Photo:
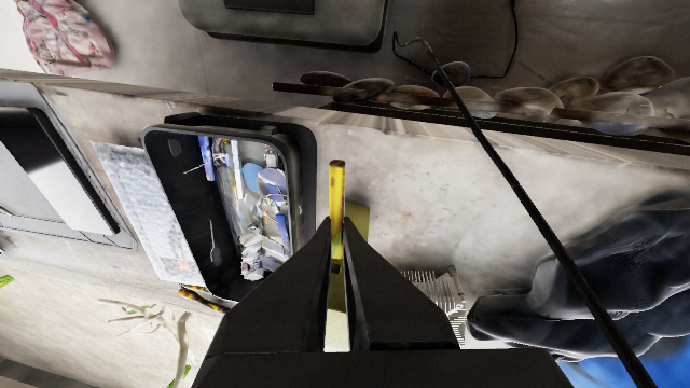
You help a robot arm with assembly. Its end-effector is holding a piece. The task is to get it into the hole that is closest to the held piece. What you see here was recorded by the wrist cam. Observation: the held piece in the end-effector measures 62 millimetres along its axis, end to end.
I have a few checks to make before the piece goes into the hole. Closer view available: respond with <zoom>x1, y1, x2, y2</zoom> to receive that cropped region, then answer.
<zoom>280, 170, 390, 280</zoom>
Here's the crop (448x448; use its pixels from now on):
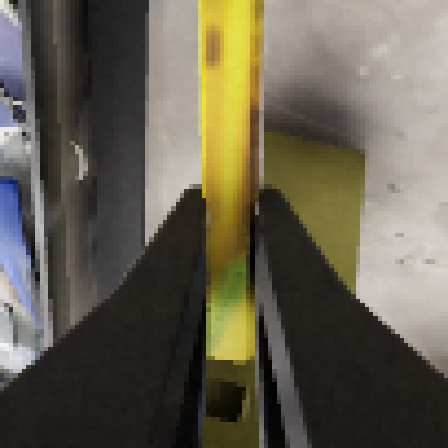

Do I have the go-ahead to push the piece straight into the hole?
Not yet. Tilt the piece's back end 7.6° right, pivoting on its leading end. Then guide it straight in.
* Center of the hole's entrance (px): (222, 399)
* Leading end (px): (231, 348)
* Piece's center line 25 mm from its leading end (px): (231, 217)
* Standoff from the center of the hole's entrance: 11.8 mm
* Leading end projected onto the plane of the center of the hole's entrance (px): (221, 400)
